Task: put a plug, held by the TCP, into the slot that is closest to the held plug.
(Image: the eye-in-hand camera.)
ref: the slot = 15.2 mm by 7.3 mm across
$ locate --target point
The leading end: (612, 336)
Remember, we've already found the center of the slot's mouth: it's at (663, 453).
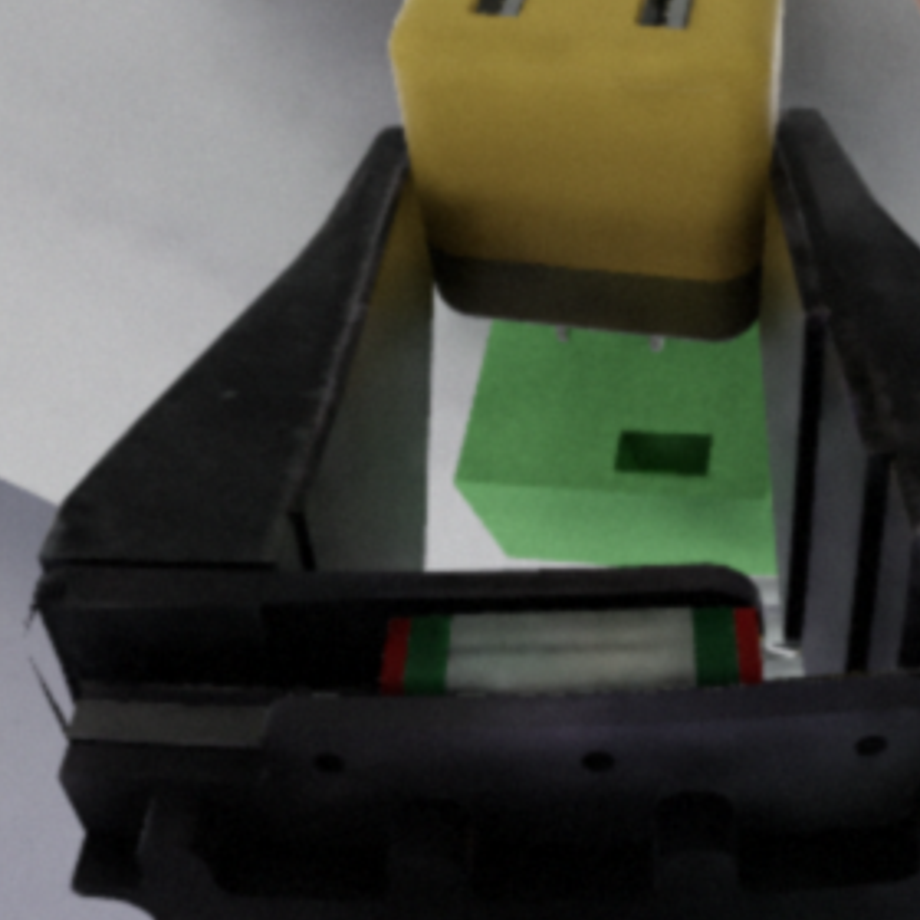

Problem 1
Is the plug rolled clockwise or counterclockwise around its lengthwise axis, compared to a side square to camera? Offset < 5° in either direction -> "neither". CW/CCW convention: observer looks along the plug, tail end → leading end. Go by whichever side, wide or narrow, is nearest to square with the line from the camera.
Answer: clockwise

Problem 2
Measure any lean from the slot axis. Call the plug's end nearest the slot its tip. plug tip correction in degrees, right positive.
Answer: 12

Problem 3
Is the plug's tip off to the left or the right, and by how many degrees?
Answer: The left, 12°

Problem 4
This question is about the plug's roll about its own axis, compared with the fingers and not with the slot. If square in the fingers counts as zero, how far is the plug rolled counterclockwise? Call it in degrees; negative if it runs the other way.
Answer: -11

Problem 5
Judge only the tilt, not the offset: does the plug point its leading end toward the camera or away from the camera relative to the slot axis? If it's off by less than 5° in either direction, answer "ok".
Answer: ok

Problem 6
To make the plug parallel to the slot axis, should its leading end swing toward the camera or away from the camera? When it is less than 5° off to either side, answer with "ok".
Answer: ok
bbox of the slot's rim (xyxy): [612, 430, 713, 476]
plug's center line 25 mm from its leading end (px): (604, 213)
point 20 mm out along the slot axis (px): (636, 393)
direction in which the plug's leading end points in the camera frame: [0.07, 0.72, 0.69]
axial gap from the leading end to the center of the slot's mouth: 3.59 cm
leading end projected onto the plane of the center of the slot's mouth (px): (662, 451)
